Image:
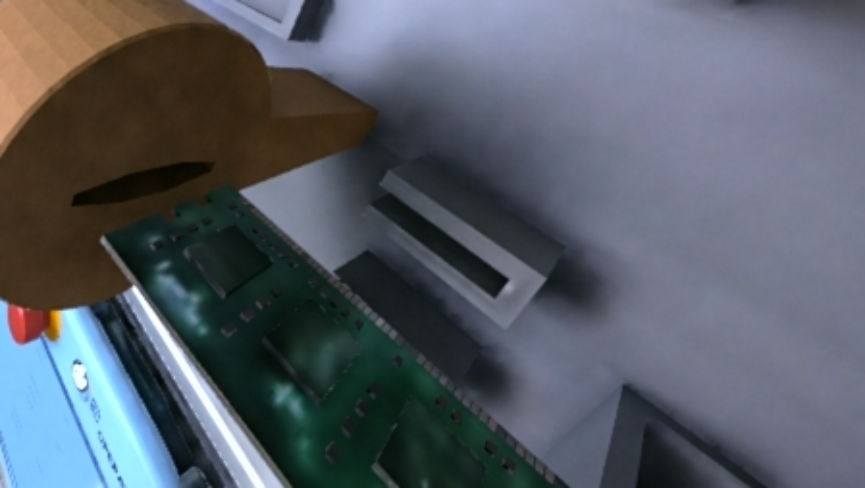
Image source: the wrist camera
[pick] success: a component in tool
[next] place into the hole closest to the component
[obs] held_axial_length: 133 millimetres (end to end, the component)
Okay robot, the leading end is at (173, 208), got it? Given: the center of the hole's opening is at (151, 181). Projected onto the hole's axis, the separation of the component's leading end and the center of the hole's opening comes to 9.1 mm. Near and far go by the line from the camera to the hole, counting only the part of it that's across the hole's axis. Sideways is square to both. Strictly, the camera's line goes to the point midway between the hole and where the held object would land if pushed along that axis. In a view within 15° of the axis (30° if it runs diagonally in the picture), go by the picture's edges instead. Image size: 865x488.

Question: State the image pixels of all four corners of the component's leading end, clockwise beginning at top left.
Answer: (102, 235), (229, 183), (227, 187), (100, 240)
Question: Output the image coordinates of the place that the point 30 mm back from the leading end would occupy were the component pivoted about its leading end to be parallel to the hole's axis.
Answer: (318, 379)
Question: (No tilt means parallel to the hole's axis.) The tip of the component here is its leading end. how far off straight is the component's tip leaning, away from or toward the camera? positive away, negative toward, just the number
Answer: -4.4°
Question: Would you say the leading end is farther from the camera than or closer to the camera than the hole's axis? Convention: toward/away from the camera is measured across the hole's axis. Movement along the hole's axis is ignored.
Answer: Closer
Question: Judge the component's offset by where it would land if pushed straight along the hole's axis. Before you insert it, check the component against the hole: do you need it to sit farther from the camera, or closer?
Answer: Farther
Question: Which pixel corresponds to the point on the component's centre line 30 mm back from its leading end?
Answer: (328, 369)
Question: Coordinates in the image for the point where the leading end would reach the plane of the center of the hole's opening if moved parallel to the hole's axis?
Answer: (145, 173)
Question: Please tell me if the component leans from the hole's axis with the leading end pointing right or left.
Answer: Left
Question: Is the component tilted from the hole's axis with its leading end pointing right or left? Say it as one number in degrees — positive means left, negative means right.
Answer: 3.1
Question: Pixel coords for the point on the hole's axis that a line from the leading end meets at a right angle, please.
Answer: (180, 215)
